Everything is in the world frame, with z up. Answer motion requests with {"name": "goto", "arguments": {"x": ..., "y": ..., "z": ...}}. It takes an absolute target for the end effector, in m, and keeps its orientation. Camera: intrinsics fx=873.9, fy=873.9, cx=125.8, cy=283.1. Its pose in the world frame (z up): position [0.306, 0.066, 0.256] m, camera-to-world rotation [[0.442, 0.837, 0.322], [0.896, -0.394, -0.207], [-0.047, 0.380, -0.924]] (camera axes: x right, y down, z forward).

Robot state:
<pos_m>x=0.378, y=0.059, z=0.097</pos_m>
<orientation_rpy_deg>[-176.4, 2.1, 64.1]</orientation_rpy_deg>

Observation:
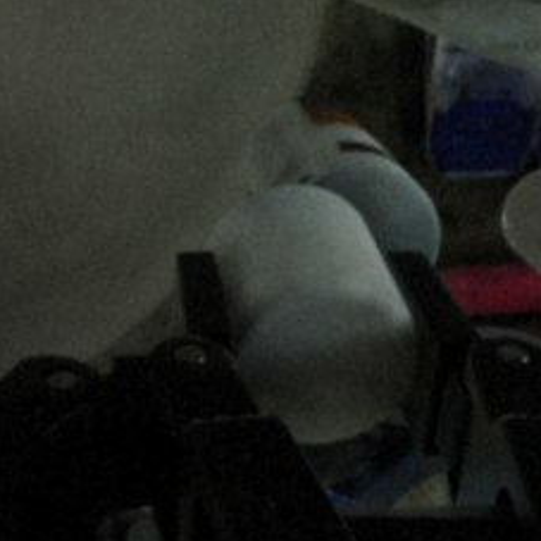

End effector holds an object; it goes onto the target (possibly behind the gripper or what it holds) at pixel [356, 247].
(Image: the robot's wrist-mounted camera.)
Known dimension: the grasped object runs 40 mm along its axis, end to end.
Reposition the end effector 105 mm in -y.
{"name": "goto", "arguments": {"x": 0.378, "y": -0.046, "z": 0.097}}

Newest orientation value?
[-176.4, 2.1, 64.1]
